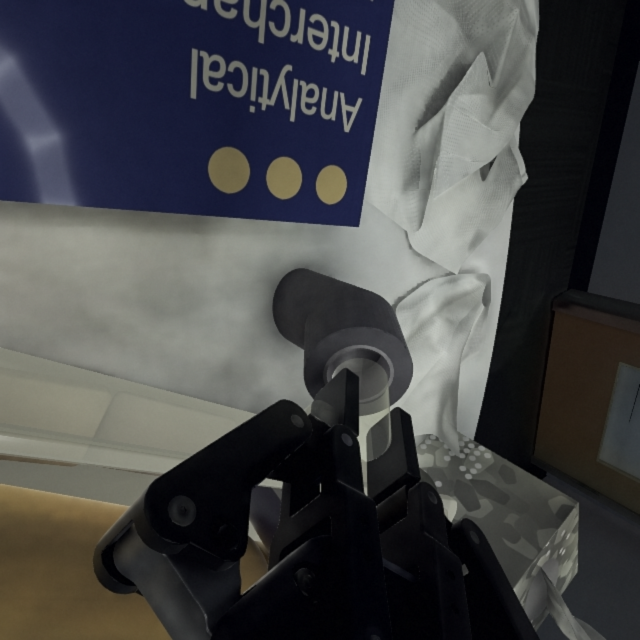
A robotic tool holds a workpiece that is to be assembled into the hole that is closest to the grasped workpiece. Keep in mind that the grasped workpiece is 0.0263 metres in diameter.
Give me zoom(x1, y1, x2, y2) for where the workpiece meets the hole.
zoom(260, 290, 410, 440)
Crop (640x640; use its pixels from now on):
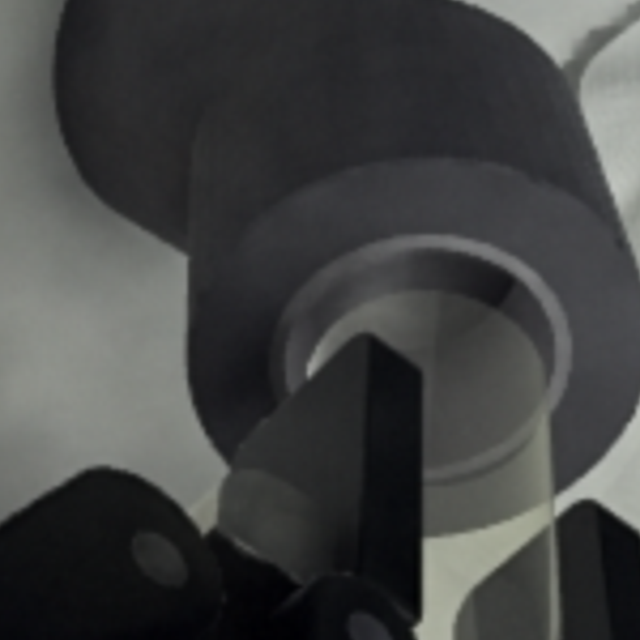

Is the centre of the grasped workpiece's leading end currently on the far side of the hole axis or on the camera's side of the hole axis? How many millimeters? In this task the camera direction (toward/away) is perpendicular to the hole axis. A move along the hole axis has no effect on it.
0.5 mm to the far side

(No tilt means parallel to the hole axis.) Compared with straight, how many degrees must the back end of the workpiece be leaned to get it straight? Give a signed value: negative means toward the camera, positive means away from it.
+1.9°

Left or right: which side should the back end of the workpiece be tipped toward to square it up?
Right
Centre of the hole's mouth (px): (420, 362)
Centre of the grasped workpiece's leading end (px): (426, 391)
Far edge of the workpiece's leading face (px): (440, 486)
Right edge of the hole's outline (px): (555, 342)
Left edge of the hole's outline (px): (286, 382)
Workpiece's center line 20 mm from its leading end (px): (424, 510)
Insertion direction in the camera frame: [-0.02, -0.48, 0.88]
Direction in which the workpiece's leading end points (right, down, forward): [0.09, -0.47, 0.88]
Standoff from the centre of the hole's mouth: 4.8 mm
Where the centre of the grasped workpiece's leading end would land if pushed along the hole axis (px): (421, 365)
